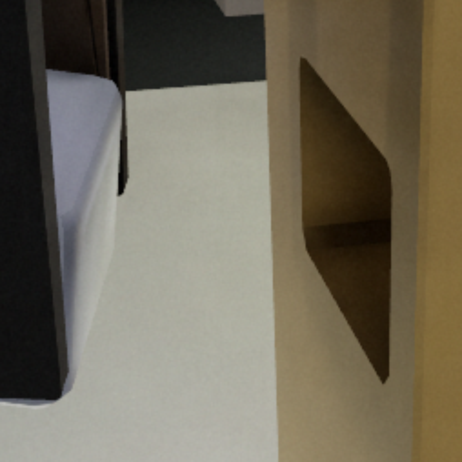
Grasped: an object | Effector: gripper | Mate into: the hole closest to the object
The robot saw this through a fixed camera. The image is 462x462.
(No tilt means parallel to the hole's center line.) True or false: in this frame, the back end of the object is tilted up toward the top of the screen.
True
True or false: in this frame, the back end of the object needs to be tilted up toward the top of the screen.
False
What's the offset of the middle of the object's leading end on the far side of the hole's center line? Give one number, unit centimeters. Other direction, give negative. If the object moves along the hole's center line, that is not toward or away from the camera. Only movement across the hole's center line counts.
-0.45
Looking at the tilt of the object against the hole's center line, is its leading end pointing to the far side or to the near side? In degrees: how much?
9.2° to the near side
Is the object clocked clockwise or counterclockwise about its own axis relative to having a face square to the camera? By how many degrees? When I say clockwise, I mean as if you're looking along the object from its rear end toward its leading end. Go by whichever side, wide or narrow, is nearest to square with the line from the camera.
25.4° clockwise
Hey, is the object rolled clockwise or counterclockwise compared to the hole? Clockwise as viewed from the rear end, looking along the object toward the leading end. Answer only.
clockwise
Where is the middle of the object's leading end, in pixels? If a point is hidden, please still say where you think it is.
[98, 236]
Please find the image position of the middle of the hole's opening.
[340, 211]
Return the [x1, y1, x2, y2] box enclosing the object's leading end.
[67, 75, 126, 418]
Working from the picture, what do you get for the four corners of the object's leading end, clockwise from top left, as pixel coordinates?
[126, 75], [116, 251], [67, 418], [75, 217]
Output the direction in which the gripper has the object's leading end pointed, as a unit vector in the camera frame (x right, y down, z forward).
[0.99, 0.12, 0.05]
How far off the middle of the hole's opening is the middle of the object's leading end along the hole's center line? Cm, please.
2.20 cm
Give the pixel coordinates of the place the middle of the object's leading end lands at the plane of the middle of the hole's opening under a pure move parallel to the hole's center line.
[352, 211]
